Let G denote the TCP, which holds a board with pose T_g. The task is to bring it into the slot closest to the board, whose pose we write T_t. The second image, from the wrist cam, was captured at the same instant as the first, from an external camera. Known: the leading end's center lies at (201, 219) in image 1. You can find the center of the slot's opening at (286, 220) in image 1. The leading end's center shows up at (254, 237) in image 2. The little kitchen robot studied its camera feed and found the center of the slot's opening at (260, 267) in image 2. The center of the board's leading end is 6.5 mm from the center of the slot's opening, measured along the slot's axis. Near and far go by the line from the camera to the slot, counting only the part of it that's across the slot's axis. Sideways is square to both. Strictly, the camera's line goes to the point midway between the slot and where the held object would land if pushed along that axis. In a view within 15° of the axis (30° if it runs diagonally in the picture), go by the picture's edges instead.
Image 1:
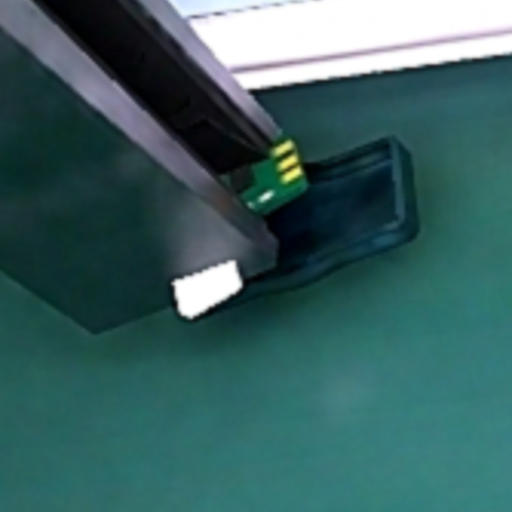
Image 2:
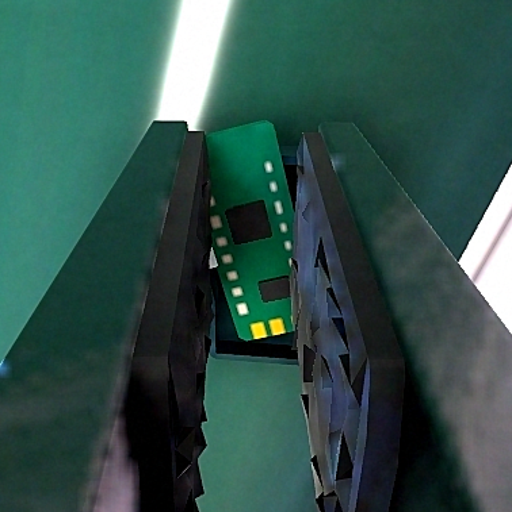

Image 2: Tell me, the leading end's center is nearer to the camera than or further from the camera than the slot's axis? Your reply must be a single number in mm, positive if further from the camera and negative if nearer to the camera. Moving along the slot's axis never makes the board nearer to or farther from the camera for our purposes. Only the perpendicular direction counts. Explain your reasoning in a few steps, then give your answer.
Image 2: leading end at (254, 237), slot at (260, 267)
Image 1: leading end at (201, 219), slot at (286, 220)
Let g be the gap along the axis, d the offset away from image 2's camera, and s the offset to the right in image 2
s ≈ -1.6 mm
In image 2 it looks -3.5 mm out along the axis: 0.5 g + 0.86 d + 0.02 s = -3.5
In image 1 it looks 7.7 mm out along the axis: 0.7 g - 0.51 d + 0.51 s = 7.7
Solving: g = 6.5 mm, d = -7.8 mm
Final answer: -7.8

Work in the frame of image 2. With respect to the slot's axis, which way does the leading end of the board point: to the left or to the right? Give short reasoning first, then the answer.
Leading end at (254, 237)
10 mm back along its center line: (256, 279)
If it were straight, that would be at (244, 278)
The difference has a component of 11.6 px to the right
At about 9.03 px/mm, that's 11.6 / 9.03 = 1.3 mm
Its rear end leans asin(1.3 / 10) = 7° that way, so its leading end points to the left
Final answer: Left
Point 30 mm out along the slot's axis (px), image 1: (143, 99)
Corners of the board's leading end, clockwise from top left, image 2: (178, 140), (272, 117), (319, 320), (240, 336)
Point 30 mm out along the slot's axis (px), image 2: (229, 416)
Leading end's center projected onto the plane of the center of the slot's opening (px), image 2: (260, 215)
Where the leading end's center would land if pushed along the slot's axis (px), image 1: (230, 242)

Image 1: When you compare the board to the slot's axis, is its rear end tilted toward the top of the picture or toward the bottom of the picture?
Up

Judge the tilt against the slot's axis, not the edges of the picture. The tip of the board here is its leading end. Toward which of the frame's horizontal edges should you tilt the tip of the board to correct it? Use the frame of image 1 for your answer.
Toward the top edge

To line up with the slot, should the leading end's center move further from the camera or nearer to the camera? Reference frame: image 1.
Nearer

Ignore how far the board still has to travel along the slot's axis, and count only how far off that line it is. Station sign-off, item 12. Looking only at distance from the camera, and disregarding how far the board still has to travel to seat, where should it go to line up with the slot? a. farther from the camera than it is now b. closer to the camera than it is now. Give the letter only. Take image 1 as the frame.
b
